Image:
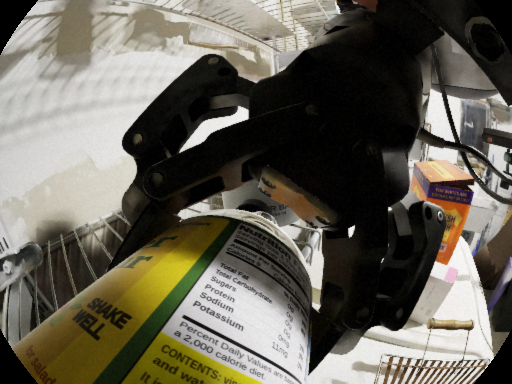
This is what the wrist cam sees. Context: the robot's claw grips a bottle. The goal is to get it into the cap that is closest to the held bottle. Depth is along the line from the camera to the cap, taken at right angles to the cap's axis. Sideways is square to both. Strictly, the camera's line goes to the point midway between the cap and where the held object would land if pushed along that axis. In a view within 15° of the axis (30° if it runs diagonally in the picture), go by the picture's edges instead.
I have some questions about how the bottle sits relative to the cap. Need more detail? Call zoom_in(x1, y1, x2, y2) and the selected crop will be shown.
zoom_in(160, 130, 340, 310)
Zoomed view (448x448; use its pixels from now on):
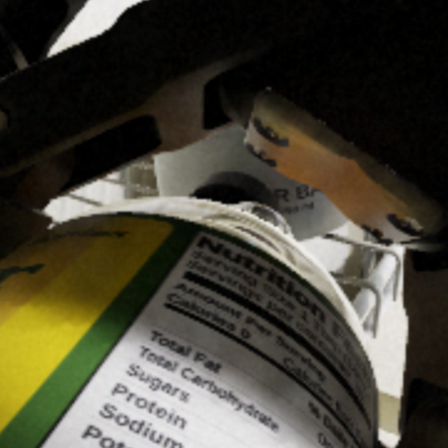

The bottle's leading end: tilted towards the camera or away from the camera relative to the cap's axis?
Away

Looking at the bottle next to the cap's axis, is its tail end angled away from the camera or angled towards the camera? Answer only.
Towards

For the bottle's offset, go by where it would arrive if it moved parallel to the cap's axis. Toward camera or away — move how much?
4.1 mm away from the camera.

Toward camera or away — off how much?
4.1 mm toward the camera.

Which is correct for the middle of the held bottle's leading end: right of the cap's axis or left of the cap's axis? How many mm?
8.1 mm right

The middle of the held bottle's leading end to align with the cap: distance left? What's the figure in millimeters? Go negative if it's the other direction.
+8.1
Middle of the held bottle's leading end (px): (251, 241)
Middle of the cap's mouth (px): (226, 229)
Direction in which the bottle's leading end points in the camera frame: [0.24, -0.25, 0.94]
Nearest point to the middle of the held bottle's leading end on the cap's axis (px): (221, 237)
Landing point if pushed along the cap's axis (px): (255, 233)
